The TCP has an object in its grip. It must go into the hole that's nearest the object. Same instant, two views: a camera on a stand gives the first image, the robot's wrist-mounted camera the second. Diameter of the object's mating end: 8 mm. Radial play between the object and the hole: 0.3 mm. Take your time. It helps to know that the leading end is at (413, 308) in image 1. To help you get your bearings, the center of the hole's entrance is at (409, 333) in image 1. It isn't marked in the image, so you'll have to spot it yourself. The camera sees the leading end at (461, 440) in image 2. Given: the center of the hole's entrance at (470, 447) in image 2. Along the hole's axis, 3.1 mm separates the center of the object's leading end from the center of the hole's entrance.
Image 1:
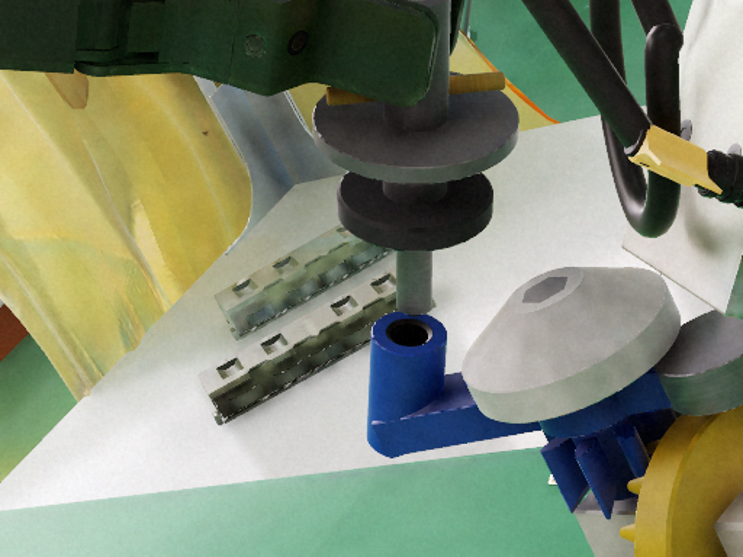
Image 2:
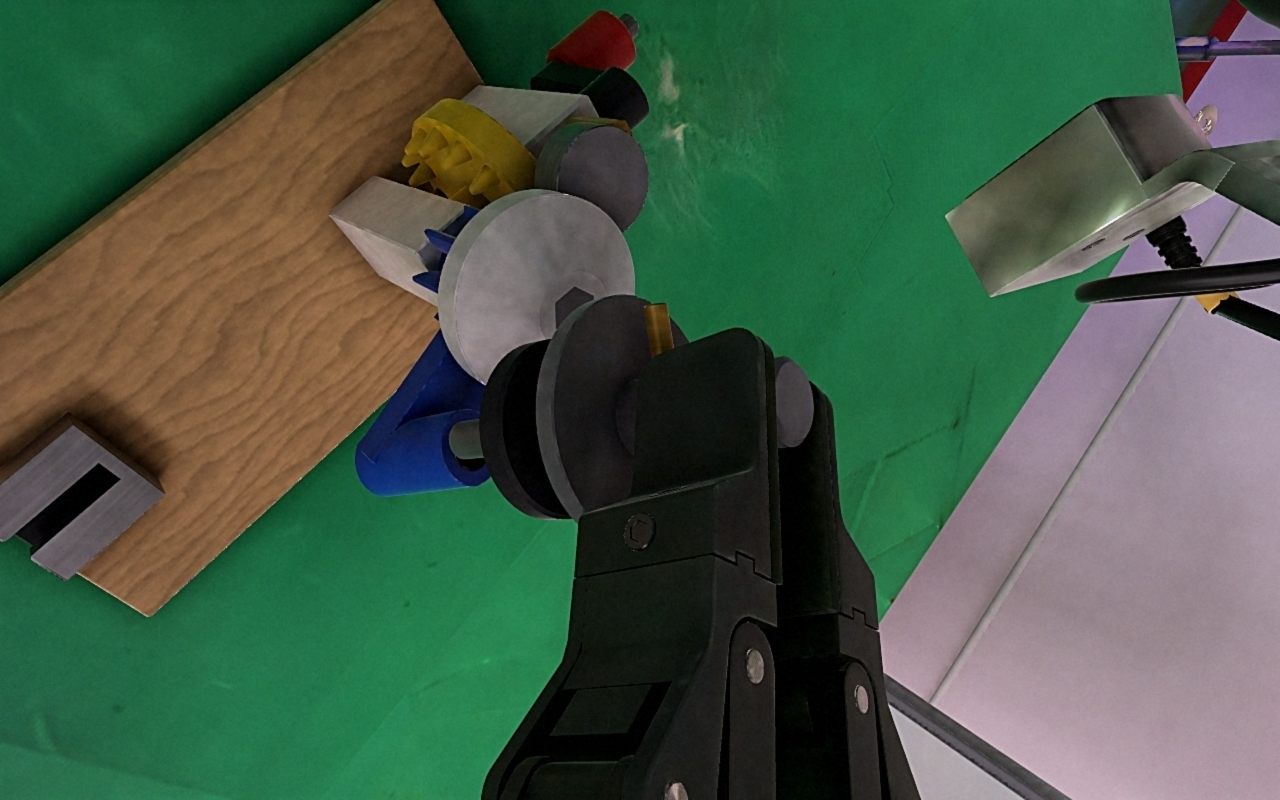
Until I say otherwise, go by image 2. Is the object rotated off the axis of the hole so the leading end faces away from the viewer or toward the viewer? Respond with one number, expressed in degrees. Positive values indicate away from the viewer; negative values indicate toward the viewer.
2
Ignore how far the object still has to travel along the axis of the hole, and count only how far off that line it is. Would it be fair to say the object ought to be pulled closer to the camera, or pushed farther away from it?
pushed
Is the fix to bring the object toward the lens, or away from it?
Away from the lens, 5 mm.
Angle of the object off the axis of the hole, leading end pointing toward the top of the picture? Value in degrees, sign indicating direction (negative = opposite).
1
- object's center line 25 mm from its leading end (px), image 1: (414, 212)
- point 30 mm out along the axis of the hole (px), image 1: (412, 220)
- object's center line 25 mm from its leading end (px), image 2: (545, 430)
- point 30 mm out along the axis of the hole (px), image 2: (574, 434)
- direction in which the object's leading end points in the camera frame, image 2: [-0.77, 0.11, 0.62]
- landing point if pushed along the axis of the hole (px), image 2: (451, 441)
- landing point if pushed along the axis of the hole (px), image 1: (413, 319)
